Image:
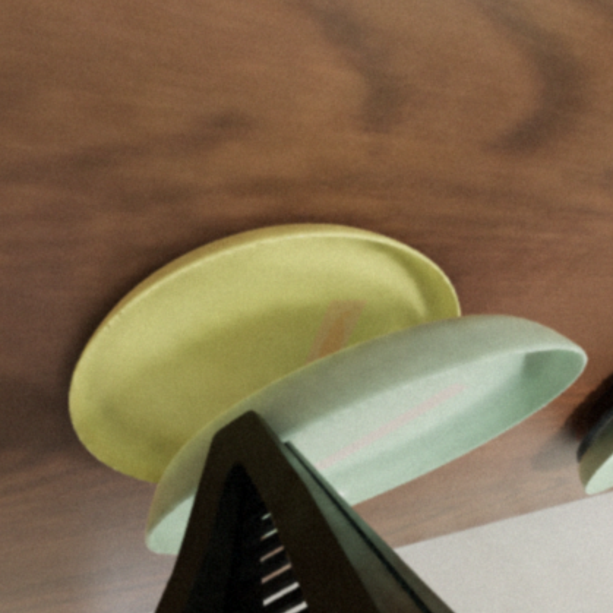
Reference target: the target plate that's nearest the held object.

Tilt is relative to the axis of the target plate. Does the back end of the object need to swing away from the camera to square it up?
No
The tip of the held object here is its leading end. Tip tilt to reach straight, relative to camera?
11° away from the camera.
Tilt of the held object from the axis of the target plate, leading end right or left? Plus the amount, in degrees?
Left, 1°
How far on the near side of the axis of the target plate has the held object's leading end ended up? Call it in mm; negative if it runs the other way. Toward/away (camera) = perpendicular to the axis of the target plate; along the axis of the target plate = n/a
+2.9
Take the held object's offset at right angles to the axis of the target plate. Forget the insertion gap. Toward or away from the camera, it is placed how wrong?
Too much toward the camera
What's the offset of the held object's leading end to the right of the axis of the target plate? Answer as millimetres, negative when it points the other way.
+25.7
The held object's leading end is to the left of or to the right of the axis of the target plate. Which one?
Right
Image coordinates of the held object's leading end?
(353, 420)
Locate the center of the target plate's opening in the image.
(284, 392)
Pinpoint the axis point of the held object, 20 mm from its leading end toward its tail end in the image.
(371, 462)
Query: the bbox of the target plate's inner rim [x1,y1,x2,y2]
[75, 237, 457, 485]
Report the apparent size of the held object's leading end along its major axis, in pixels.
385 px
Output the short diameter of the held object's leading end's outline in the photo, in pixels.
110 px
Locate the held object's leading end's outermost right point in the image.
(516, 353)
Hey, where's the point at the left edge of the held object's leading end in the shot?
(182, 490)
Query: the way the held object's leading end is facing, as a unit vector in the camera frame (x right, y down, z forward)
[-0.36, -0.82, 0.45]
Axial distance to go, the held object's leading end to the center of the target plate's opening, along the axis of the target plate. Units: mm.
28.7 mm
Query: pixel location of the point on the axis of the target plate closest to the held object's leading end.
(301, 443)
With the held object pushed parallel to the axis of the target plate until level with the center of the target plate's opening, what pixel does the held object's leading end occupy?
(332, 370)
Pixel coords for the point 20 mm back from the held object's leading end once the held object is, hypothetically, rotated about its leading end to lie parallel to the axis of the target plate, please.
(370, 459)
